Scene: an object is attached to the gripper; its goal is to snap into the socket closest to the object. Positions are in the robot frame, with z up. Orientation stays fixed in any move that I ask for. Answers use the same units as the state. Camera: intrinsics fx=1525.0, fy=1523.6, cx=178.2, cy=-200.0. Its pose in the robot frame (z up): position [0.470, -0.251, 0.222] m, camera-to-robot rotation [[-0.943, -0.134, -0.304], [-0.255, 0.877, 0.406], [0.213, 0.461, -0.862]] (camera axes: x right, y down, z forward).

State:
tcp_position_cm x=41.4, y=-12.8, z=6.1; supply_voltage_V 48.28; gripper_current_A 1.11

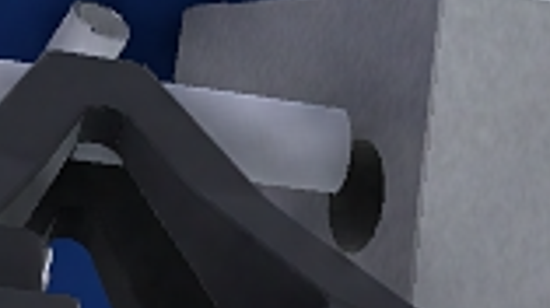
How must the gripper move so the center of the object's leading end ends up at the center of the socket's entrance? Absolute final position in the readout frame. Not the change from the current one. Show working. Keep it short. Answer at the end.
Now at x=41.4, y=-12.8, z=6.1
Move by x=-0.2, y=0.3, z=0.6
x: 41.4 - 0.2 = 41.2
y: -12.8 + 0.3 = -12.5
z: 6.1 + 0.6 = 6.7
Answer: x=41.2, y=-12.5, z=6.7
